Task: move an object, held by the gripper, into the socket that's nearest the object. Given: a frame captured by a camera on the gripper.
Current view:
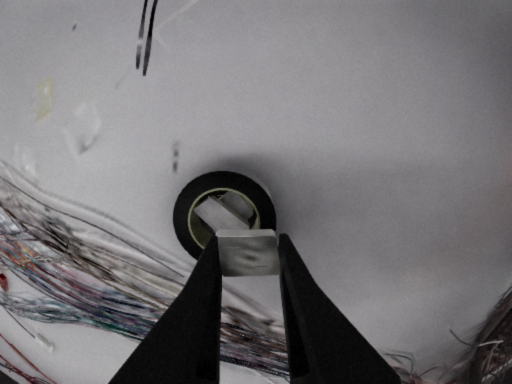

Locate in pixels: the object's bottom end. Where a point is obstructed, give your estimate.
(249, 248)
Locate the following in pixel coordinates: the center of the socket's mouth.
(223, 223)
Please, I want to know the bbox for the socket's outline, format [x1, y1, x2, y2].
[190, 189, 258, 254]
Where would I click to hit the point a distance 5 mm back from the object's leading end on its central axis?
(249, 253)
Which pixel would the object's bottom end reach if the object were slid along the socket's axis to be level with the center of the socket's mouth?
(249, 232)
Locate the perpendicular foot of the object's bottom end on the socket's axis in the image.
(218, 238)
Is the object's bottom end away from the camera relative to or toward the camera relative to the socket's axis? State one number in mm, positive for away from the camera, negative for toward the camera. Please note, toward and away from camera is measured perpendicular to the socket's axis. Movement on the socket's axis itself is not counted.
2.6
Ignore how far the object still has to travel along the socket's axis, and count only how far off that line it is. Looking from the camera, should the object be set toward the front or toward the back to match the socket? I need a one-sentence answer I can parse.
It should be set toward the front.
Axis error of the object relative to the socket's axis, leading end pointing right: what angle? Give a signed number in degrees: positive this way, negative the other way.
-1
